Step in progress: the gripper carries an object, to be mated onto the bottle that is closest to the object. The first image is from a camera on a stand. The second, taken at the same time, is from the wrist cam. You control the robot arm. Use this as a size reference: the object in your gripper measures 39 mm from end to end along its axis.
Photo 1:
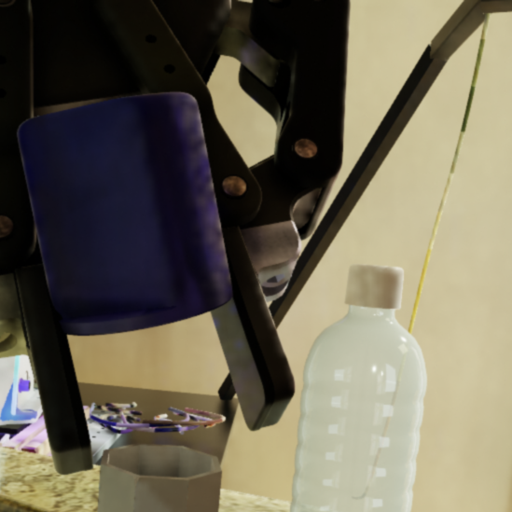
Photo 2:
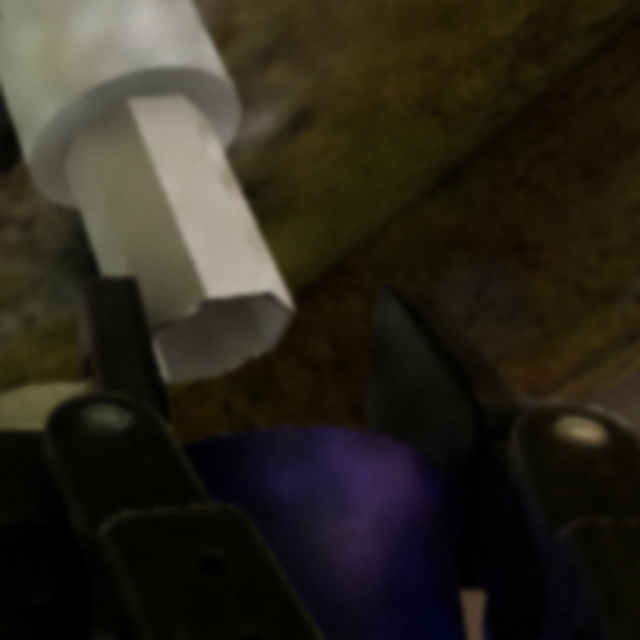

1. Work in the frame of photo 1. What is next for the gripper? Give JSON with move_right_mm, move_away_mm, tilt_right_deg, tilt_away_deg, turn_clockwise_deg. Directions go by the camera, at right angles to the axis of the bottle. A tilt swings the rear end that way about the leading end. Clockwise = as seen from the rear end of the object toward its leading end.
{"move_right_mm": 5.1, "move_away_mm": -11.4, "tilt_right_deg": 15, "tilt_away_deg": 6, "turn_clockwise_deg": 0}
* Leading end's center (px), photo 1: (145, 311)
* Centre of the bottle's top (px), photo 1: (161, 460)
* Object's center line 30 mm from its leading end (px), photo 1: (115, 156)
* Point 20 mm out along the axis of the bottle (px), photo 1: (169, 355)
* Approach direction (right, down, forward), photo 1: [-0.08, 0.99, 0.14]
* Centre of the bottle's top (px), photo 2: (215, 339)
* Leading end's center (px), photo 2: (284, 484)
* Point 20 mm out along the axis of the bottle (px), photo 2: (268, 470)
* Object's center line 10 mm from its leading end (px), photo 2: (293, 570)
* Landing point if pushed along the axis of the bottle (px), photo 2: (208, 297)
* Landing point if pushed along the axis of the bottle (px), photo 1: (136, 442)
